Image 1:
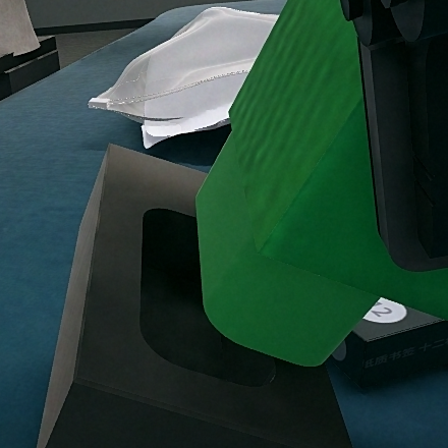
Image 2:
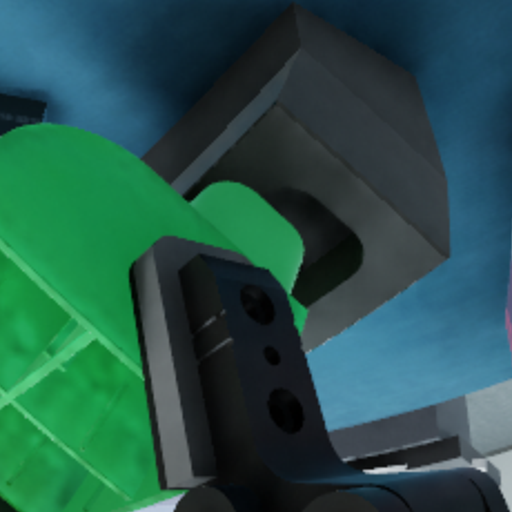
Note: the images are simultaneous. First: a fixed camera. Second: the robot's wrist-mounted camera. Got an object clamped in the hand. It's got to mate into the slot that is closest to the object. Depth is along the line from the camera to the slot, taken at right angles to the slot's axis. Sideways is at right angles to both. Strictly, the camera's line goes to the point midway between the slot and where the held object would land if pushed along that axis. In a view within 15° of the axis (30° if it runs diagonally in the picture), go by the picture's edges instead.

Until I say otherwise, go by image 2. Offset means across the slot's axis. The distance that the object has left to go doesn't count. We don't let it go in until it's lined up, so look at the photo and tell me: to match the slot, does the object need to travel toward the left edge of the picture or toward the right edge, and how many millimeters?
Toward the right edge, 13 mm
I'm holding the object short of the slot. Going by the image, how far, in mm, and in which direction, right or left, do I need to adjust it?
13 mm, right
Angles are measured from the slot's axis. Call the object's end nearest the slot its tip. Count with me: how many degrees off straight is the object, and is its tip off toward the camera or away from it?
3 degrees, away from the camera.
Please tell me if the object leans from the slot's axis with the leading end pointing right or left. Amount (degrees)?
2 degrees right
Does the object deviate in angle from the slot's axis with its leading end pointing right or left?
Right
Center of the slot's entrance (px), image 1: (200, 282)
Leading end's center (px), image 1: (252, 266)
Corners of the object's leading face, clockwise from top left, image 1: (193, 185), (286, 218), (334, 378), (204, 334)
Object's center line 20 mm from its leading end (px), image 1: (297, 199)
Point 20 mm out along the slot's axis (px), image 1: (237, 211)
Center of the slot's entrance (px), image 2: (247, 284)
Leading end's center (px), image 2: (192, 278)
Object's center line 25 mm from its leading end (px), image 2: (151, 344)
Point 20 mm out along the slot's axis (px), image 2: (223, 340)
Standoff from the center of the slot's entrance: 0.5 cm
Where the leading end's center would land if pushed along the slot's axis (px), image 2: (198, 267)
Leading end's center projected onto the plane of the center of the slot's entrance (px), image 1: (244, 281)
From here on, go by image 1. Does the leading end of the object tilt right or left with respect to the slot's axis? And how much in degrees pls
3 degrees left
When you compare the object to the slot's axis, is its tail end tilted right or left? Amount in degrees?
3 degrees right
